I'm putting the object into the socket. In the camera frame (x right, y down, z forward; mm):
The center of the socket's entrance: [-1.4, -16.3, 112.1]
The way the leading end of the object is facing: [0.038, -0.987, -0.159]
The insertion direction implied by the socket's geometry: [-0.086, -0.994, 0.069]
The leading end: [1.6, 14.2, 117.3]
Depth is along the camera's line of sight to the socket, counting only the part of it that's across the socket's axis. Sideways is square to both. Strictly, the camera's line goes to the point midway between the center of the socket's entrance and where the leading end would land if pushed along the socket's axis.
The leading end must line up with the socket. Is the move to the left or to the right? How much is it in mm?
Left, 0.4 mm
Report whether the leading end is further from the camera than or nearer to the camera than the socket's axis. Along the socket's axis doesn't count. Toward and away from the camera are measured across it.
Further
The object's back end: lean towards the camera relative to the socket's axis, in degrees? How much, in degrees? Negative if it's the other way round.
-13
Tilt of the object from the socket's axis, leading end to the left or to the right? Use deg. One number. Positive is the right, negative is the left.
7
